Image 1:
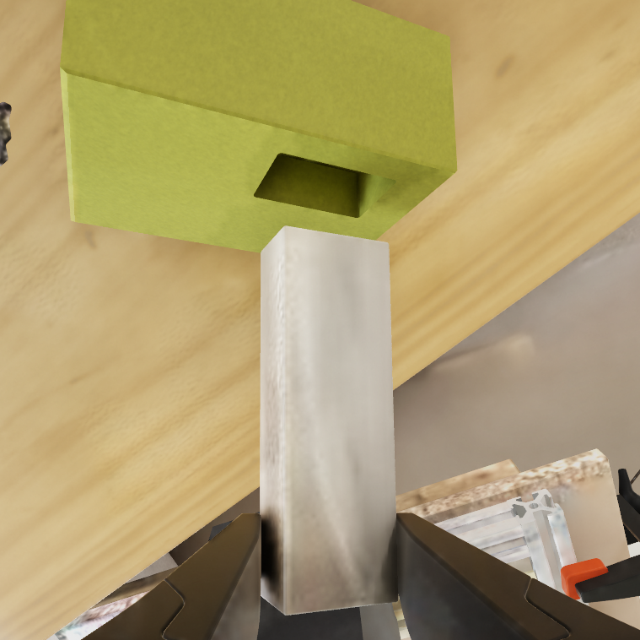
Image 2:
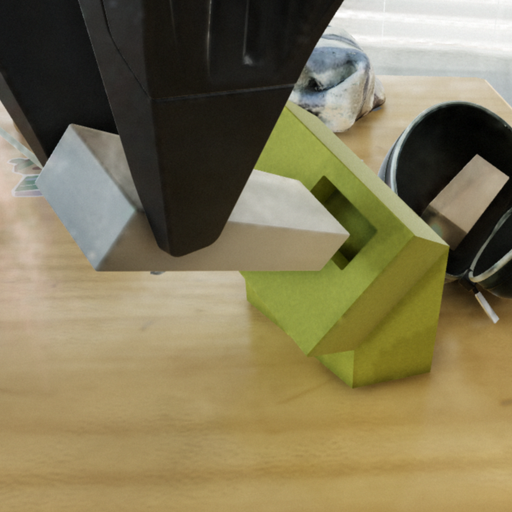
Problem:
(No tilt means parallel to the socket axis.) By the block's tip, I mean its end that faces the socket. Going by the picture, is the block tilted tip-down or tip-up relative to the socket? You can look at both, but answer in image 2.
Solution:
tip-up

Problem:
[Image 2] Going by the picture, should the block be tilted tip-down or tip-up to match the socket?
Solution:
tip-down

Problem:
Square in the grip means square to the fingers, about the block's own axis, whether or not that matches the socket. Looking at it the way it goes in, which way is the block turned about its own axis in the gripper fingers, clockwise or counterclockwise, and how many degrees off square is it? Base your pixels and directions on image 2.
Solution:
20° clockwise

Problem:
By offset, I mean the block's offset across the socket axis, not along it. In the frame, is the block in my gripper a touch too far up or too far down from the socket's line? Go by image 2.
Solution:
down

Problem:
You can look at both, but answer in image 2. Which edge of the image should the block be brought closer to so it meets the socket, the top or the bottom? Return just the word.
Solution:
top

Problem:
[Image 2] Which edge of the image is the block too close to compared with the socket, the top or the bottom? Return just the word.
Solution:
bottom
